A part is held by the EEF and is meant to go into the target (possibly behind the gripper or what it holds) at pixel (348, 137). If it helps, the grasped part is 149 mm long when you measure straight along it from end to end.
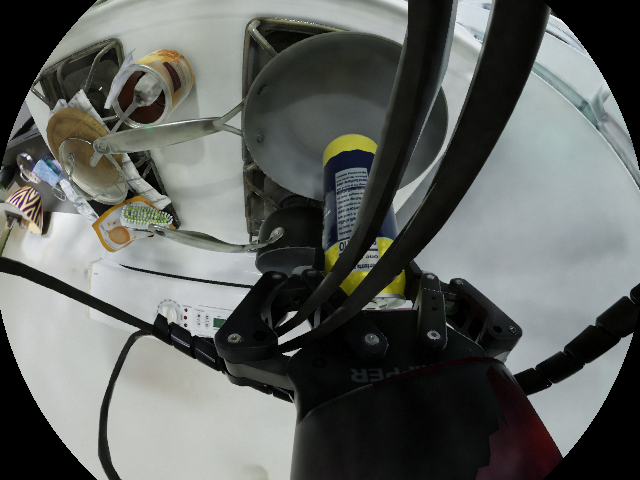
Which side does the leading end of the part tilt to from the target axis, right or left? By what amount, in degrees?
right, 0.9°
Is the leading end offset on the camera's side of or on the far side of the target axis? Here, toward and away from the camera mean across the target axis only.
far side
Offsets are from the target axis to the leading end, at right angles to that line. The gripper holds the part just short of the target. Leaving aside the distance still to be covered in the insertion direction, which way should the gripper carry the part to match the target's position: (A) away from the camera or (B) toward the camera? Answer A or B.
B
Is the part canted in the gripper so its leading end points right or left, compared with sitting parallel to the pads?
left
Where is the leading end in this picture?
(351, 152)
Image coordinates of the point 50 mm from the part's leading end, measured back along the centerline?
(356, 189)
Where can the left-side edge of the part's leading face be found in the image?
(327, 155)
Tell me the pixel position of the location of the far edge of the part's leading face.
(354, 169)
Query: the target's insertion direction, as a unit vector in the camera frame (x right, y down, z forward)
[0.00, -0.87, 0.49]
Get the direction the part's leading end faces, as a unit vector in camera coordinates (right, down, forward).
[0.01, -0.88, 0.47]
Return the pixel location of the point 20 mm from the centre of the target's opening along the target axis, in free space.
(351, 149)
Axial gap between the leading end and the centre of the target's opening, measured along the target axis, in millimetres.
6.3 mm
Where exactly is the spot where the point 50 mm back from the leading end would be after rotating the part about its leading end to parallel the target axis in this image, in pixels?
(356, 188)
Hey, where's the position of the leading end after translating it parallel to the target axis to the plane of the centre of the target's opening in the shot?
(350, 148)
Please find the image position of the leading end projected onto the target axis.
(349, 140)
